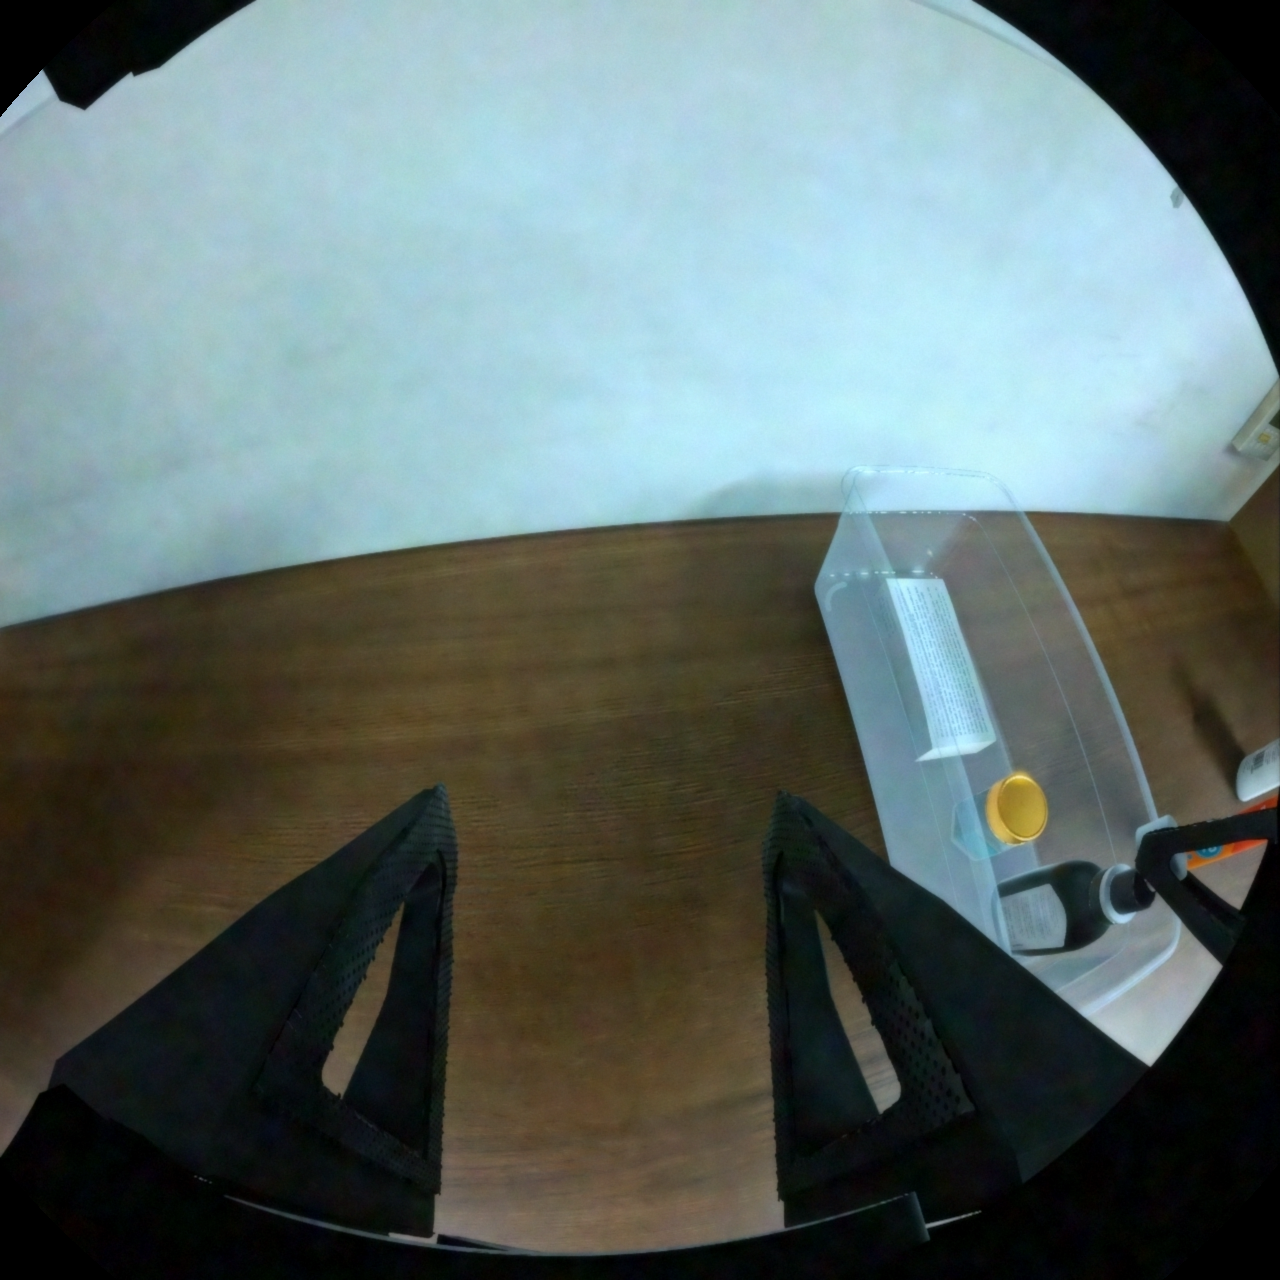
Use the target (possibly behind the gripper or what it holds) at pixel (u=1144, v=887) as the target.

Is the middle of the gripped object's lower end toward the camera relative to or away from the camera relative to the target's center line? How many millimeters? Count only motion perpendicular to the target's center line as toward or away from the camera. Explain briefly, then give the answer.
Leading end at (1147, 859), target at (1144, 887)
Gap along the axis ≈ 17.2 mm
Pushed straight on, it lands at (1120, 867)
Its miss has a component of 20.8 px toward the camera
Scale that way ≈ 1.25 px/mm
Offset = 20.8 / 1.25 = 16.6 mm
So: toward, 16.6 mm

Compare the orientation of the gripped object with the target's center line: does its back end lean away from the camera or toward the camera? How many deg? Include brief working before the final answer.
Leading end at (1147, 859)
10 mm back along its center line: (1166, 851)
If it were straight, that would be at (1163, 853)
The difference has a component of 4.8 px away from the camera
At about 1.24 px/mm, that's 4.8 / 1.24 = 3.9 mm
Its back end leans asin(3.9 / 10) = 23° that way, so its leading end points toward the camera
So: away, 23°

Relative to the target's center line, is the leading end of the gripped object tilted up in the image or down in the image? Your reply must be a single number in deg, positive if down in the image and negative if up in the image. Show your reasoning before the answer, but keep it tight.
Leading end at (1147, 859)
10 mm back along its center line: (1166, 851)
If it were straight, that would be at (1163, 853)
The difference has a component of 1.9 px up in the image
At about 2.25 px/mm, that's 1.9 / 2.25 = 0.8 mm
Its back end leans asin(0.8 / 10) = 5° that way, so its leading end points down in the image
So: 5
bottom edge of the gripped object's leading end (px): (1154, 891)
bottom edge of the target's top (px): (1146, 909)
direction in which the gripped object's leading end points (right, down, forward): [-0.44, 0.51, 0.74]
